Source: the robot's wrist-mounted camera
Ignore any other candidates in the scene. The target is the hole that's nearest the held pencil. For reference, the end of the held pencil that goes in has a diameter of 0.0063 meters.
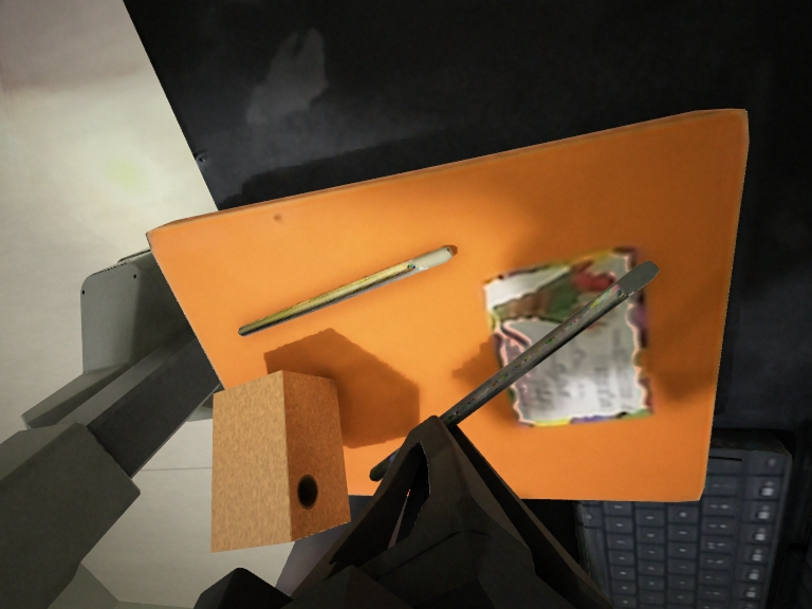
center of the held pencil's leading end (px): [372, 477]
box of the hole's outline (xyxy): [298, 476, 316, 507]
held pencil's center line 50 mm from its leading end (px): [461, 410]
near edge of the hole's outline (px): [298, 493]
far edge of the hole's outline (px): [316, 489]
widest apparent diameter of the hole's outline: 30 px
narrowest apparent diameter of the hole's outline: 18 px
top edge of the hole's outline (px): [306, 476]
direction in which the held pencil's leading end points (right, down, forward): [-0.72, 0.64, 0.27]
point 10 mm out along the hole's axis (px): [326, 488]
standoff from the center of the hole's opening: 30.5 mm
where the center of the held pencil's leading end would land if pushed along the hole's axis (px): [315, 488]
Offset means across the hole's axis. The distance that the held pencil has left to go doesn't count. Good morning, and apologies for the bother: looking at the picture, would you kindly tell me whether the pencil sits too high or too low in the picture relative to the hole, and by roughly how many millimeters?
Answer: Too high, by 0.7 mm
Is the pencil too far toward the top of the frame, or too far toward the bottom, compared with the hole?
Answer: Too far toward the top
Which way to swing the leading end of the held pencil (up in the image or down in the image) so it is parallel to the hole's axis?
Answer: up
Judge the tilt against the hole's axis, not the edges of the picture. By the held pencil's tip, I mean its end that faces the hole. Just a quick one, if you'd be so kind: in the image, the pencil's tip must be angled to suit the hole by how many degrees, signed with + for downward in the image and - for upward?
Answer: -20°
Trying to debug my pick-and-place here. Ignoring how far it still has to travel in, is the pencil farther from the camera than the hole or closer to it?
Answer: Farther
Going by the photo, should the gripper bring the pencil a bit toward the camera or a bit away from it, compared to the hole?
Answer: A bit toward the camera, 5.0 mm.
